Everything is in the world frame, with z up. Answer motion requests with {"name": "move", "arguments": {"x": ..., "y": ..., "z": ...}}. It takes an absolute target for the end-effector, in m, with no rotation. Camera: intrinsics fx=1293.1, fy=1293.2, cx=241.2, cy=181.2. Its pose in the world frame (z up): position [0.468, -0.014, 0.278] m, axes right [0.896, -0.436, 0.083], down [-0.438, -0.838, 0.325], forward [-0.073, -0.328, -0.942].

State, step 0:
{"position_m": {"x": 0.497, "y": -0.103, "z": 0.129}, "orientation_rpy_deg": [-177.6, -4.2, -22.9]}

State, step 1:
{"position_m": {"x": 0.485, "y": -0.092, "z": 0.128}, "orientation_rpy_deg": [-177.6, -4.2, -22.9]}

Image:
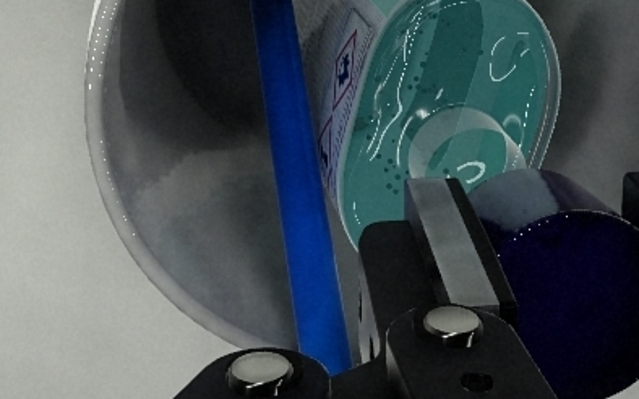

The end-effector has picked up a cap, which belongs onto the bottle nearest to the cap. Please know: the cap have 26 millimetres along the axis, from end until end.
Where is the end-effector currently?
{"x": 0.485, "y": -0.092, "z": 0.128}
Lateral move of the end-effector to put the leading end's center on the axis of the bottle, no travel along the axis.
{"name": "move", "arguments": {"x": 0.484, "y": -0.087, "z": 0.128}}
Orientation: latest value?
[-177.6, -4.2, -22.9]
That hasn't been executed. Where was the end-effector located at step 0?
{"x": 0.497, "y": -0.103, "z": 0.129}
